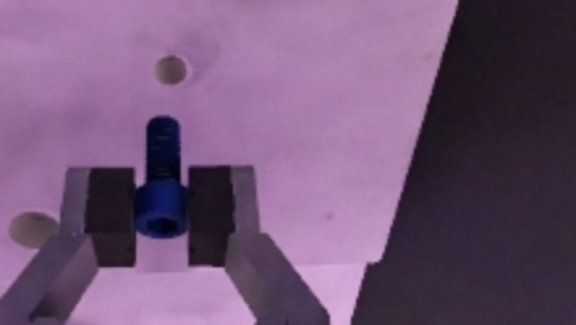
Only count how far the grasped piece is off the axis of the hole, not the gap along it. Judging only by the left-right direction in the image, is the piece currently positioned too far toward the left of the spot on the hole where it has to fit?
Yes

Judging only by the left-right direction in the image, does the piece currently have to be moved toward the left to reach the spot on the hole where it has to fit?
No

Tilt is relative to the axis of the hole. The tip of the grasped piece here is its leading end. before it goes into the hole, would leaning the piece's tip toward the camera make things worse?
yes

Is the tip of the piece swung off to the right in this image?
Yes.

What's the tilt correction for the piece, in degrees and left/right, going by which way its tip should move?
4° left
